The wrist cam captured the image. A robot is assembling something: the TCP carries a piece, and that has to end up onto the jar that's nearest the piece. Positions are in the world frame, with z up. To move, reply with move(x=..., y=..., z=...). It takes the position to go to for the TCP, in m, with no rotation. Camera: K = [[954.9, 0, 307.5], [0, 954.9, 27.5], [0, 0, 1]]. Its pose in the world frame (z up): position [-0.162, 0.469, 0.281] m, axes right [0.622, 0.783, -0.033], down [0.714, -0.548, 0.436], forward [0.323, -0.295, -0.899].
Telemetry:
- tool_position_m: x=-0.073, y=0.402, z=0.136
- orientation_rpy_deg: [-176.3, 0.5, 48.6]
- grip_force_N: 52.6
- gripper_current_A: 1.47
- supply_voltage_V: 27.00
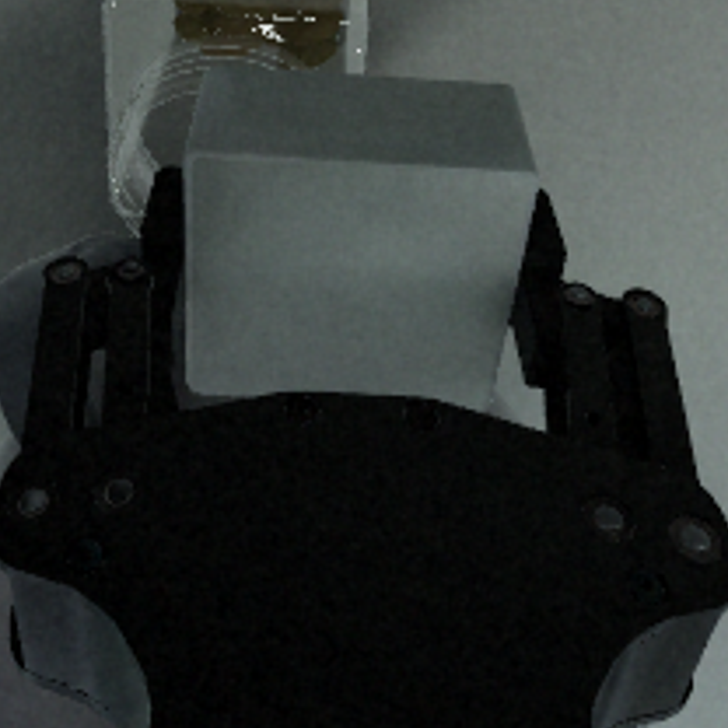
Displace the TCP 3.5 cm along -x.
move(x=-0.108, y=0.402, z=0.136)
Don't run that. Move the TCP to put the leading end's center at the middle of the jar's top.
move(x=-0.089, y=0.381, z=0.132)
